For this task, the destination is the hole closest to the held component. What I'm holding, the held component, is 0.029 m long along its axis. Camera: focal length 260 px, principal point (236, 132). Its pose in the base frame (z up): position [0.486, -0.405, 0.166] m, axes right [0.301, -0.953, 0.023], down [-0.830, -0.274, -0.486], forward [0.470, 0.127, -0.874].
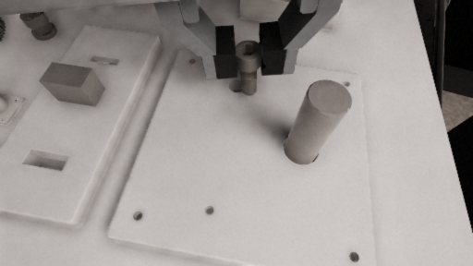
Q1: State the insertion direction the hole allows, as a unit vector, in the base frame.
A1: [0.00, 0.00, -1.00]

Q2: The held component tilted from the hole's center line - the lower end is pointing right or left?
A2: right

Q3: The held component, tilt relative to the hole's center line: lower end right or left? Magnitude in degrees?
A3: right, 4 degrees
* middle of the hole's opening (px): (236, 86)

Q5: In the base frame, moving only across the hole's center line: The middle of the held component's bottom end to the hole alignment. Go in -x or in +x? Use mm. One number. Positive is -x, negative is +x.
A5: -3
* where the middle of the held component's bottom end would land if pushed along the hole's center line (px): (248, 93)

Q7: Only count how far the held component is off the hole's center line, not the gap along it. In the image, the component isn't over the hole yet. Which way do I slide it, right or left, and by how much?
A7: Left, 7 mm

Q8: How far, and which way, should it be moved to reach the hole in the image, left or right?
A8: 7 mm left

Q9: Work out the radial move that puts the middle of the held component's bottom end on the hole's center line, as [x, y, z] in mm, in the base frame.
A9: [2.9, 7.7, 0.0]
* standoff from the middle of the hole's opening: 3 mm
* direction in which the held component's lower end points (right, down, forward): [0.05, 0.49, 0.87]
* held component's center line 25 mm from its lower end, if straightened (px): (252, 55)

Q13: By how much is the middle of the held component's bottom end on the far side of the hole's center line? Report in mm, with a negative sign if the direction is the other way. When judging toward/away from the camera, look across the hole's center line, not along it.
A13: -5
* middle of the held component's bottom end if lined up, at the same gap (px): (236, 82)
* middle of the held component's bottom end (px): (248, 90)
